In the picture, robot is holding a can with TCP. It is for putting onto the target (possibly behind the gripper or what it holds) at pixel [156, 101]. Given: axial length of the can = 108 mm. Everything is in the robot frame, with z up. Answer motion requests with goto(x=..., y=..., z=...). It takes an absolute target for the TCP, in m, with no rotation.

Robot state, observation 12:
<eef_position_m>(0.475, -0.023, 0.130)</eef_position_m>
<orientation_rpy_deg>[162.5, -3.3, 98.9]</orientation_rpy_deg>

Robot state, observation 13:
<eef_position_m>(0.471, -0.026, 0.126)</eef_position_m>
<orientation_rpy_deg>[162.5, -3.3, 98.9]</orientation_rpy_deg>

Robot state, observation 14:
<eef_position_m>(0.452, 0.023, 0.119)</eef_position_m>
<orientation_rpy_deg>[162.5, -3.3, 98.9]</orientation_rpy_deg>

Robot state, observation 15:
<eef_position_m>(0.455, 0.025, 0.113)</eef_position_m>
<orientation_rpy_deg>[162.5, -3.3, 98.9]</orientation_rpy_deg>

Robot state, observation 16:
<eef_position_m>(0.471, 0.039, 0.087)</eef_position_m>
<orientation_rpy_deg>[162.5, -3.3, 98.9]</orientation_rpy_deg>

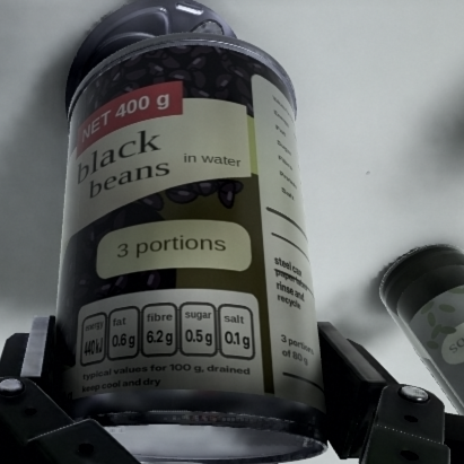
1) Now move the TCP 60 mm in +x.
goto(x=0.531, y=0.039, z=0.087)
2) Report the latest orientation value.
[162.5, -3.3, 98.9]
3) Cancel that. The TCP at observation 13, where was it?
(0.471, -0.026, 0.126)
